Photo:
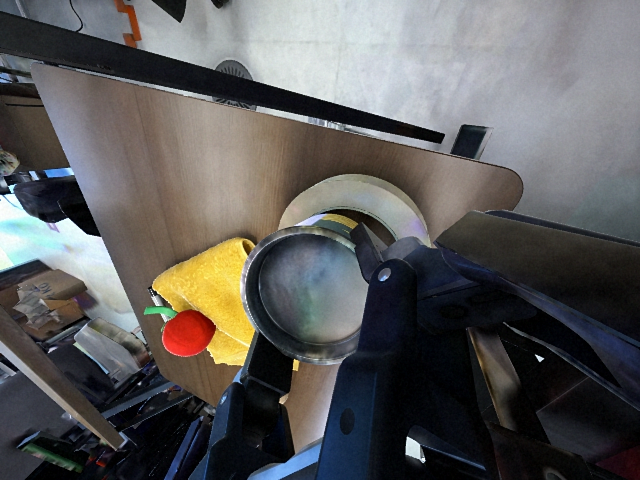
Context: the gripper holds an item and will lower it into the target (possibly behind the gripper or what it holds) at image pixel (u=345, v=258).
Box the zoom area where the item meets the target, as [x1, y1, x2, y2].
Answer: [250, 110, 490, 350]
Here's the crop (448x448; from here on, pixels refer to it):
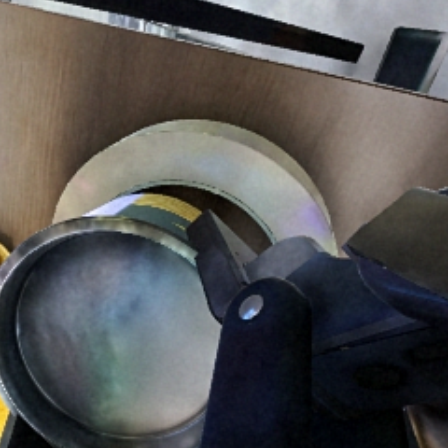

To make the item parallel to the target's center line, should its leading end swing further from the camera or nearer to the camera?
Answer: nearer

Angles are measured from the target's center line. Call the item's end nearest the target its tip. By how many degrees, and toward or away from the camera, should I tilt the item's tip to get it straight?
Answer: 15 degrees, toward the camera.

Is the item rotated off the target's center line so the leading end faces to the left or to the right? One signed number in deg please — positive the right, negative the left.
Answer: -2

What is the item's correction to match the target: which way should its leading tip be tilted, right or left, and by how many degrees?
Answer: Right, 2 degrees

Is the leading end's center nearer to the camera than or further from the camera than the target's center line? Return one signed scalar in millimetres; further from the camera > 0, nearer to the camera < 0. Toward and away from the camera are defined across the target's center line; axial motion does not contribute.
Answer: -0.9
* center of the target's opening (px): (177, 277)
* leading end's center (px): (148, 278)
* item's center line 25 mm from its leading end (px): (135, 305)
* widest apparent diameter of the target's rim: 196 px
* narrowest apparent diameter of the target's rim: 161 px
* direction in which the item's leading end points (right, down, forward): [0.20, -0.24, 0.95]
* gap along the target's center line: 10.9 mm
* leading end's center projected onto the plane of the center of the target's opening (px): (156, 264)
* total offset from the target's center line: 9.9 mm
